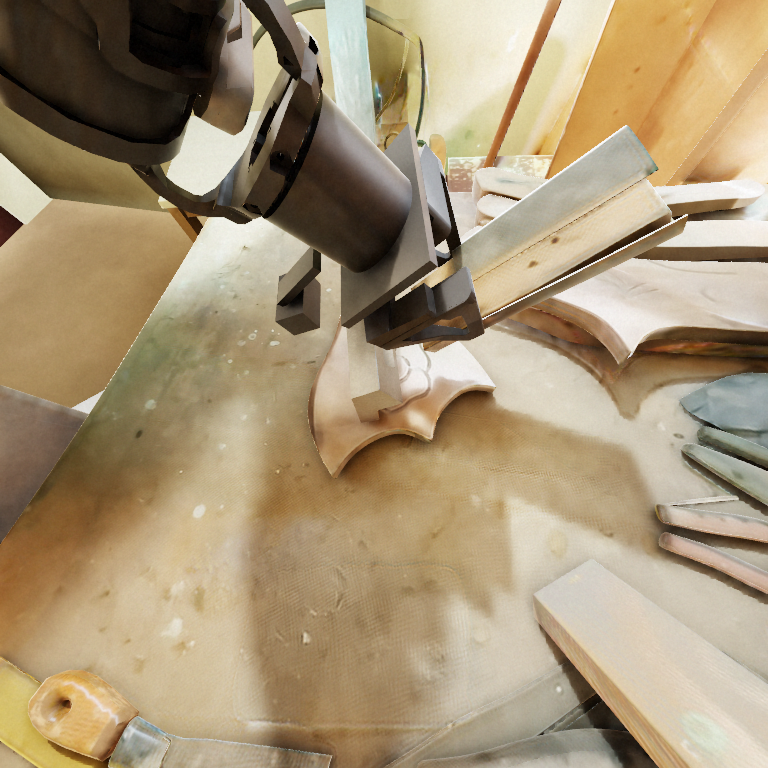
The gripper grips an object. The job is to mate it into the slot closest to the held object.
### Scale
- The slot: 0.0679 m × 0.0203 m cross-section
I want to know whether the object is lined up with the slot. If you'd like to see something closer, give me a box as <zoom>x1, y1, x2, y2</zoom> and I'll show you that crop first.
<zoom>340, 30, 720, 410</zoom>
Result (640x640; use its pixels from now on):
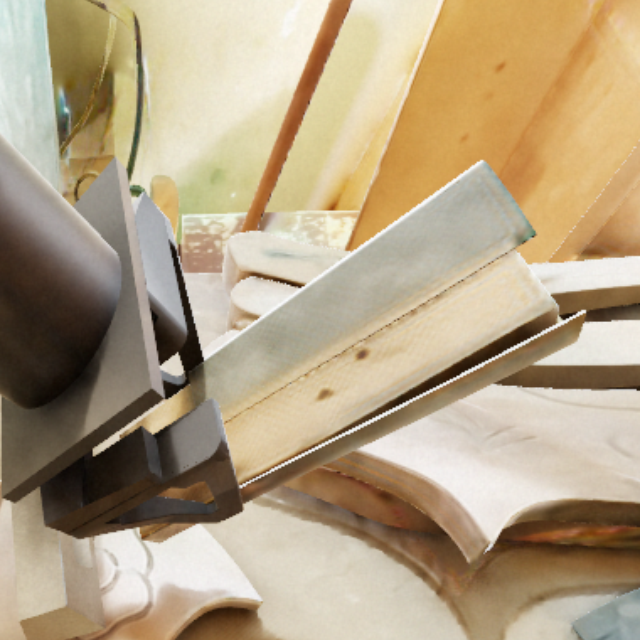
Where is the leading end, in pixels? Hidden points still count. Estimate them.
[138, 488]
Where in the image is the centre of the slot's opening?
[77, 513]
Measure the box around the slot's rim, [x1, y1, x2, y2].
[62, 462, 92, 568]
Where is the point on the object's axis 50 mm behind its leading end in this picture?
[226, 434]
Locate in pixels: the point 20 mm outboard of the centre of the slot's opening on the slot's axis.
[110, 500]
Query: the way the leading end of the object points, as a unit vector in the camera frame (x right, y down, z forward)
[-0.71, 0.35, 0.61]
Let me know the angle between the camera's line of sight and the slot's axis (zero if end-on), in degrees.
69.4 deg
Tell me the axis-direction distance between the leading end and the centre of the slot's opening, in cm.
3.6 cm
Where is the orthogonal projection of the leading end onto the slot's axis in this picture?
[138, 488]
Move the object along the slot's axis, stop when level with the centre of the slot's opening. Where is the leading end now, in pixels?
[77, 513]
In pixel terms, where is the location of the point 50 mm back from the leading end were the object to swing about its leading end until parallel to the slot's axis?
[236, 449]
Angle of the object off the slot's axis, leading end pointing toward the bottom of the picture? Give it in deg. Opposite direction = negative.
8.7
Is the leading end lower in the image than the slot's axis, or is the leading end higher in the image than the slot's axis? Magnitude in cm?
0.0 cm
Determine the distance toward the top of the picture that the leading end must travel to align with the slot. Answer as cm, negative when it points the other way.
0.0
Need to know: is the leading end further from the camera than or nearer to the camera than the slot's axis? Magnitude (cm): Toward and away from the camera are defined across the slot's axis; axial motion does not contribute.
Unclear from this view: somewhere between 0.9 cm nearer and 0.3 cm further. I'd look again from closer, or from another side.
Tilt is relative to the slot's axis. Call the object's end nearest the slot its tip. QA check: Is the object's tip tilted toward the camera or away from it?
The tip is tilted 12.3° away from the camera.
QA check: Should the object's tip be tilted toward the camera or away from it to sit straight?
The tip should be tilted 12.3° toward the camera.
